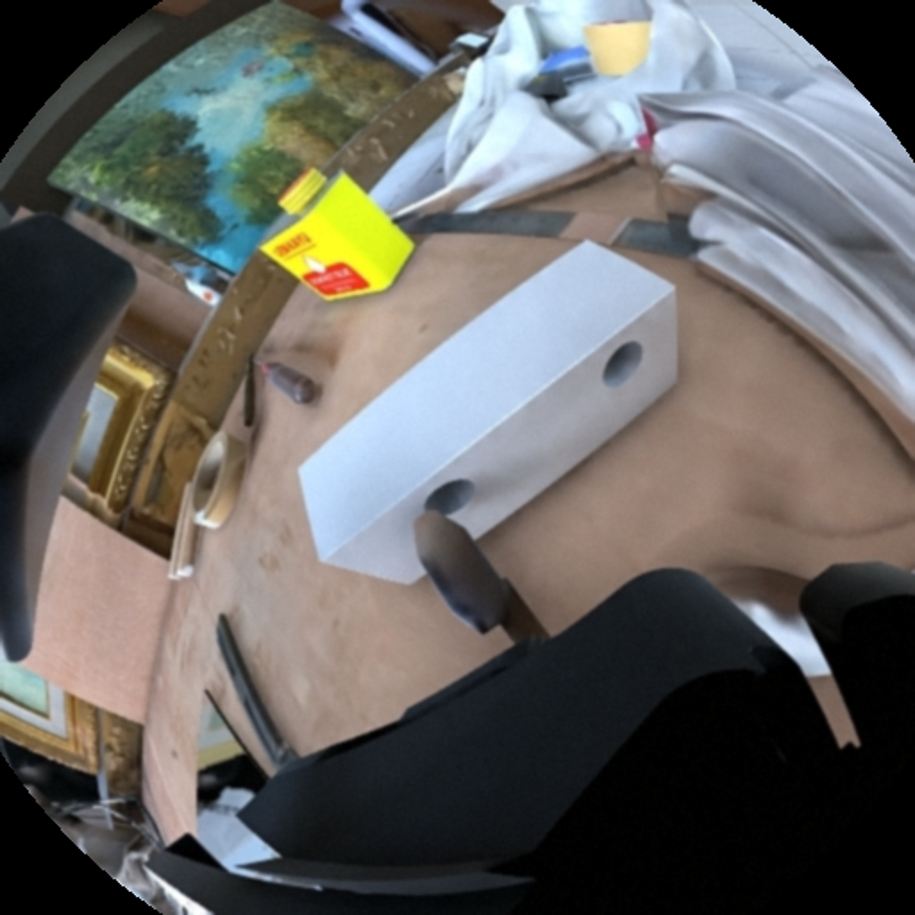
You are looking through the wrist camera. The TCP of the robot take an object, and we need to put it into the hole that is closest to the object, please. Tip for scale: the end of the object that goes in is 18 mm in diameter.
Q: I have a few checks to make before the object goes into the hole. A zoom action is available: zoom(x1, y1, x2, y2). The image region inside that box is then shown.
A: zoom(280, 380, 550, 650)
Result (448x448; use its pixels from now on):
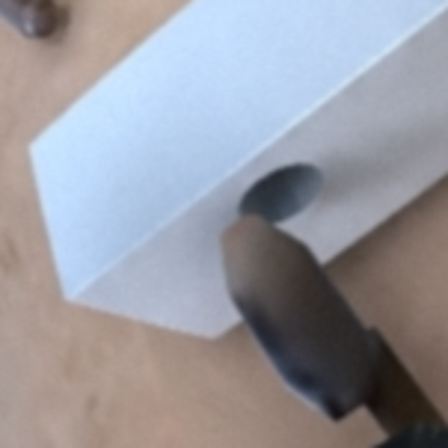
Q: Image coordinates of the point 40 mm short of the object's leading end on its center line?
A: (359, 399)
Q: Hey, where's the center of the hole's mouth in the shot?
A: (281, 196)
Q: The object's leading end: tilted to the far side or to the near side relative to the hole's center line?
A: Near side
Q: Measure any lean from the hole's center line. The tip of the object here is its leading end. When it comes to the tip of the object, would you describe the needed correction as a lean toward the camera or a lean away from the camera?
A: Away
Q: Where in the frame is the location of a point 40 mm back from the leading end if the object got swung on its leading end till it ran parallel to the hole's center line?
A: (331, 410)
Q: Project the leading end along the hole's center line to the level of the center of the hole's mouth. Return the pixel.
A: (232, 215)
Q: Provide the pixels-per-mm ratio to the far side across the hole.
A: 2.6
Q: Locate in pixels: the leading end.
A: (238, 228)
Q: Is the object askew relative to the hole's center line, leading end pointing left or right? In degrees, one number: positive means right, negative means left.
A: -7
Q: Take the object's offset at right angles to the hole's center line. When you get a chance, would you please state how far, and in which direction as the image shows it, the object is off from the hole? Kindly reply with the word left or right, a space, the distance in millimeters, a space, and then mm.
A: left 10.5 mm
